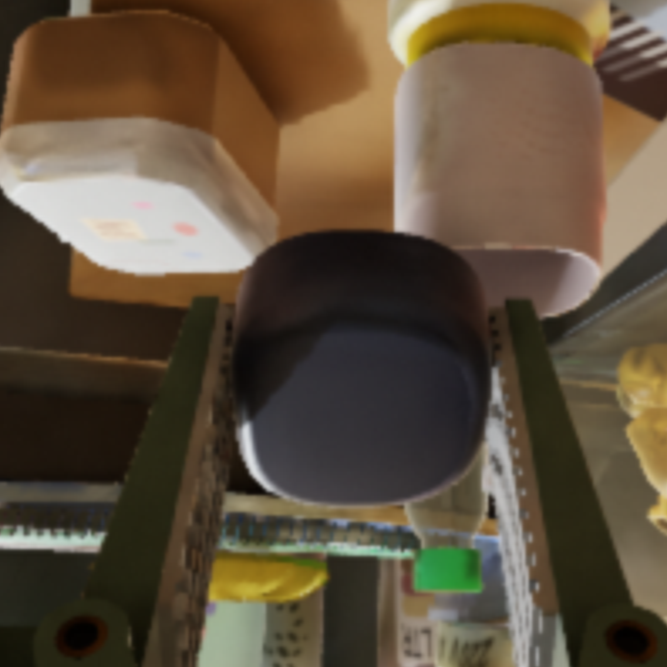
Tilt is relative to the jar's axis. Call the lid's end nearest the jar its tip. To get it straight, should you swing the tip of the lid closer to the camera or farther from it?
closer

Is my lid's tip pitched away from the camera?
Yes.

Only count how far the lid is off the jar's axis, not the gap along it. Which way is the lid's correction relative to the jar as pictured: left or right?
Right

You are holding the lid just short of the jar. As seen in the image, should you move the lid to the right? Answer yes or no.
Yes

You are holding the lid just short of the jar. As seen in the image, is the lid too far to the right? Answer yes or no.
No

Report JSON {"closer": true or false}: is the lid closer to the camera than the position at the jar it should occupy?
{"closer": true}

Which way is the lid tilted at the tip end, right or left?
Left

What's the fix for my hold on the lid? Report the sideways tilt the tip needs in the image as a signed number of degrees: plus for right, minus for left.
3°

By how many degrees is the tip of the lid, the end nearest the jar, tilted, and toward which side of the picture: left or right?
3° to the left
